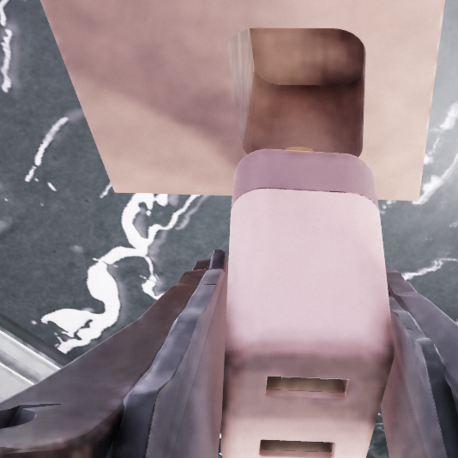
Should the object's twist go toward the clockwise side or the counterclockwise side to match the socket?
counterclockwise
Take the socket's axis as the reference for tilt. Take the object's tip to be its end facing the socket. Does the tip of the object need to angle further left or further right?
Further right
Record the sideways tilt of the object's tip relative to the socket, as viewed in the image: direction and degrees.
Left, 4°
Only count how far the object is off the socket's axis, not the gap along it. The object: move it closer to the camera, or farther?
Closer
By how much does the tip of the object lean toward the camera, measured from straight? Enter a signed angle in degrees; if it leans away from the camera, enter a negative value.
-11°
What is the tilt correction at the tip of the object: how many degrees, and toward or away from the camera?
11° toward the camera
